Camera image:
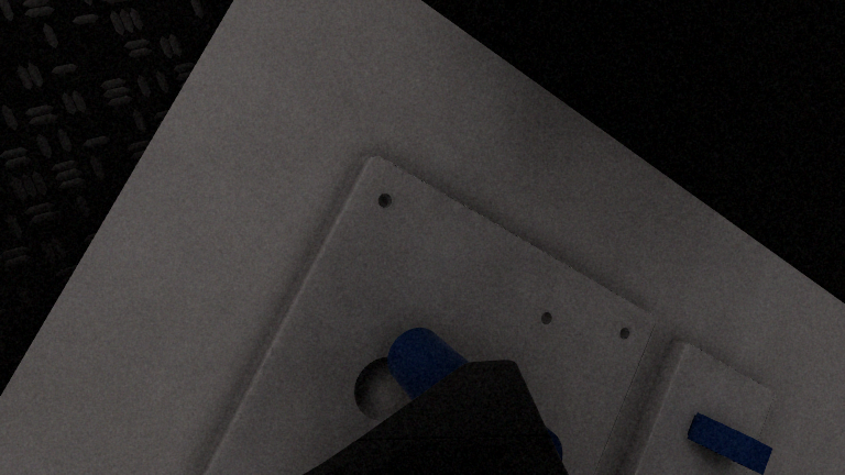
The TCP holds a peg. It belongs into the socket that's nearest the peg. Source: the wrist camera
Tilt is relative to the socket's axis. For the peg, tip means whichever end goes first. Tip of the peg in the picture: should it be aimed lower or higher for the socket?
lower
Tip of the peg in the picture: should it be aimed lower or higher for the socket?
lower
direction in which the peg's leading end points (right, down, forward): [-0.43, -0.20, 0.88]
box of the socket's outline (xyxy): [354, 357, 416, 420]
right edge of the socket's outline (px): (416, 385)
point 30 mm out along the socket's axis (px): (422, 435)
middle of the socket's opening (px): (386, 389)
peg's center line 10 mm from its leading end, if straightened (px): (426, 365)
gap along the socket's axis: 3.5 mm
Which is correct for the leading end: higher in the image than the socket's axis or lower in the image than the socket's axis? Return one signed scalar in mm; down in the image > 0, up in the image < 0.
-9.6
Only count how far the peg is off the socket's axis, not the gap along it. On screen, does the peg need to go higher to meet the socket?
No
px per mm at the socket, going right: 3.6
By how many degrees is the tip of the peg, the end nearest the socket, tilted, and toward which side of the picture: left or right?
7° to the left
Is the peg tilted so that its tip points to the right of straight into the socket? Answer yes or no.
no
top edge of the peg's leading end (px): (416, 326)
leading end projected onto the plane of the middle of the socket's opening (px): (410, 351)
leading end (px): (414, 354)
